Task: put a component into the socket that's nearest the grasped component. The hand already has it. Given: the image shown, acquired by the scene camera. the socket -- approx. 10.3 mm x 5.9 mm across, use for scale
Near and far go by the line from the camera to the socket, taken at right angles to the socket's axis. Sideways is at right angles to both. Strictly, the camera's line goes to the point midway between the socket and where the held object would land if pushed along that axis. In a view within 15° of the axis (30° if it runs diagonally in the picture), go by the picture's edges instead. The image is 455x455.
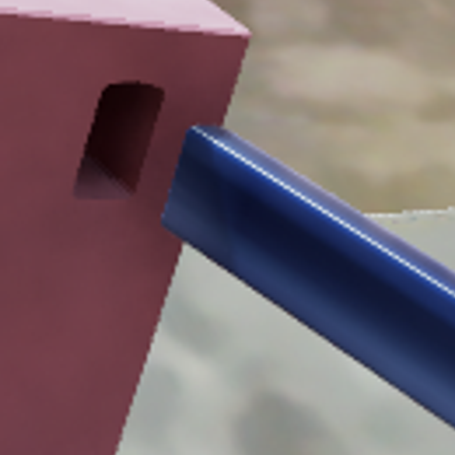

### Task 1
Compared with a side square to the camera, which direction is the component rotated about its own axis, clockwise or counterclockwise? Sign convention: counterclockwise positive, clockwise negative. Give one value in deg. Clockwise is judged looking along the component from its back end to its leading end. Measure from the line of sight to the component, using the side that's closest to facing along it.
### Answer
22
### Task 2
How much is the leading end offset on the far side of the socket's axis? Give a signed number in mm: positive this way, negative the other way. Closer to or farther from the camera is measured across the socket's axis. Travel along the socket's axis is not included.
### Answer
4
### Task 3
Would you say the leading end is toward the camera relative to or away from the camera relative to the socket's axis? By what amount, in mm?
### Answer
away, 4 mm
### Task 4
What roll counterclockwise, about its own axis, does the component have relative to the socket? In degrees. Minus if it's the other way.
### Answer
-3
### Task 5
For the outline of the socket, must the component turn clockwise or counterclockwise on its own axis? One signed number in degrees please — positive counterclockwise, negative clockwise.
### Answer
3
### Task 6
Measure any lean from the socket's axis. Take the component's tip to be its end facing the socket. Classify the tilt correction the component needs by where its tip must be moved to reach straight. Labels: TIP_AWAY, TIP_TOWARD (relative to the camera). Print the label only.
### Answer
TIP_TOWARD
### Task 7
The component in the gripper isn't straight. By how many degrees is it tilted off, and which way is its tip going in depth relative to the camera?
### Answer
4°, tip away from the camera
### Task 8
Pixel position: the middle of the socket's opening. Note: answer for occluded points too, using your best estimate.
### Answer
[119, 141]
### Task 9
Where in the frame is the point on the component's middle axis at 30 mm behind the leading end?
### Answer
[437, 335]
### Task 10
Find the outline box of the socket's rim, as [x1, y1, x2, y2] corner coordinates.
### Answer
[69, 79, 168, 199]
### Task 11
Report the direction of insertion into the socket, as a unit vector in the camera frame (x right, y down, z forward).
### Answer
[-0.69, -0.53, 0.50]
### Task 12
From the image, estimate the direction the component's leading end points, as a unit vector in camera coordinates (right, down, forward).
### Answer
[-0.71, -0.44, 0.55]
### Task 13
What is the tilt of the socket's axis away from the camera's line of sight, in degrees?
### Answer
43 degrees
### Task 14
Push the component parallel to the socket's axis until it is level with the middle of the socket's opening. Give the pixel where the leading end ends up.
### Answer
[164, 150]
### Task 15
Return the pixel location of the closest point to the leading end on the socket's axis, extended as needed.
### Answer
[150, 167]
